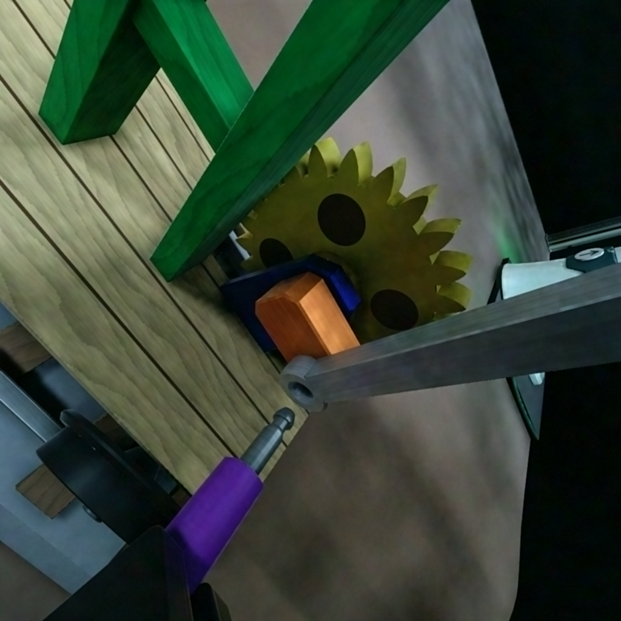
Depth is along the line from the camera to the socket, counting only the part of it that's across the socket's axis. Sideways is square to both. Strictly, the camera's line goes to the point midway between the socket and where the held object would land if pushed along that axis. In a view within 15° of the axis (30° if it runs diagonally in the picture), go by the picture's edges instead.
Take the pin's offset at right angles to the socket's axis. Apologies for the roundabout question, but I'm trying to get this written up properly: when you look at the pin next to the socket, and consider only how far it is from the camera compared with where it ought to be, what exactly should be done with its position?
Move it closer to the camera
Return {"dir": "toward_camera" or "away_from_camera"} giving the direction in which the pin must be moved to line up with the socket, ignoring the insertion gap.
{"dir": "toward_camera"}
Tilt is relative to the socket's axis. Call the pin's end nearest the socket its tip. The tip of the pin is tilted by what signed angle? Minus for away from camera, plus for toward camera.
-7°
